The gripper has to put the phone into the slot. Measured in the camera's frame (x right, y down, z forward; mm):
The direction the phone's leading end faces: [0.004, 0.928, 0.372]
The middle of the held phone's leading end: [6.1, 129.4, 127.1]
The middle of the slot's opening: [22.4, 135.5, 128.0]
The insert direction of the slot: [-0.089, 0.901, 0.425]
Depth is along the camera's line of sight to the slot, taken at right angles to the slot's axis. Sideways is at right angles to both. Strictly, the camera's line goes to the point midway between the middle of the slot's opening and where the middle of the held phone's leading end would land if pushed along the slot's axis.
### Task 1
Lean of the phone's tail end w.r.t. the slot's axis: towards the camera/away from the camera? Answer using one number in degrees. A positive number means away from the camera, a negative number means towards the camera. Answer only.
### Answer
1
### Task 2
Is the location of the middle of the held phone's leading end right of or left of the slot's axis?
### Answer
Left
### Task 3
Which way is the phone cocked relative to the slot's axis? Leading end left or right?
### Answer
Right
